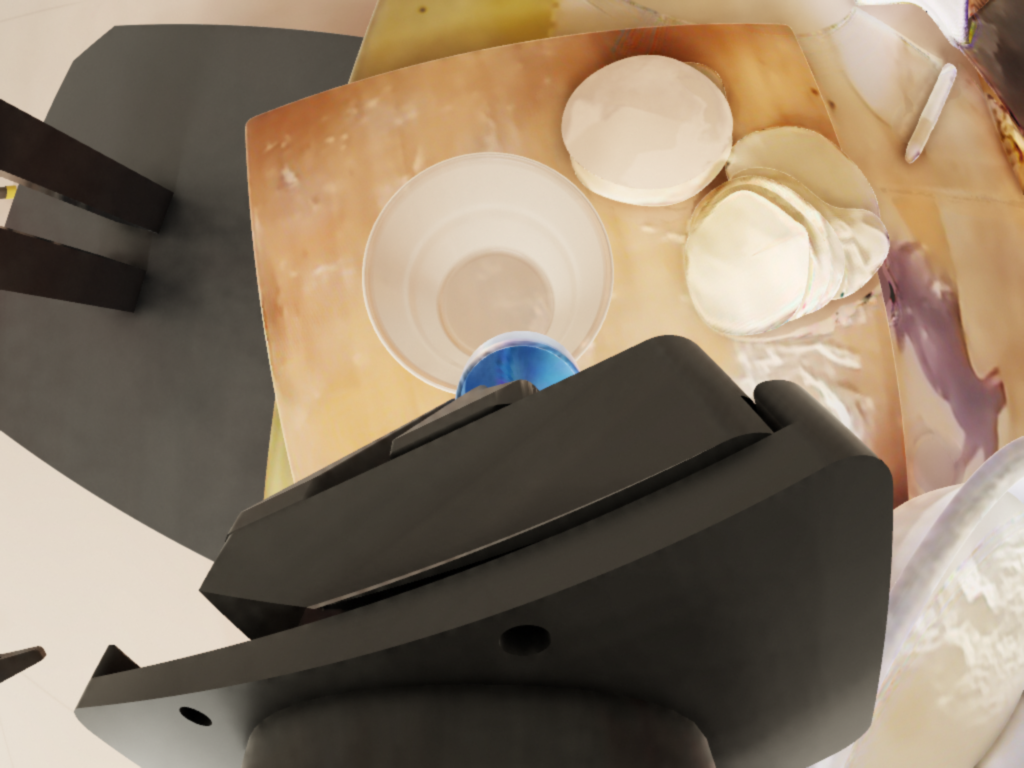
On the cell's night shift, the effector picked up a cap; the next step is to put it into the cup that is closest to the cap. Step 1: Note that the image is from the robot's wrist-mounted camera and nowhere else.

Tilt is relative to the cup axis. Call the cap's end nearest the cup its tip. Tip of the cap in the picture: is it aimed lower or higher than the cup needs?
higher

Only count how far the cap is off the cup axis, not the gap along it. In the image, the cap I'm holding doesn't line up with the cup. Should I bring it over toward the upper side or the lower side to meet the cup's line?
upper

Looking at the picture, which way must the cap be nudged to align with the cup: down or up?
Up

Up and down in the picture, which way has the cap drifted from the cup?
Down

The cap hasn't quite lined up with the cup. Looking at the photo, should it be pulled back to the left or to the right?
It should be pulled back to the left.

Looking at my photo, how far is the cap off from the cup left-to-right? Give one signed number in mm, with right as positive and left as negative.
+10.1 mm
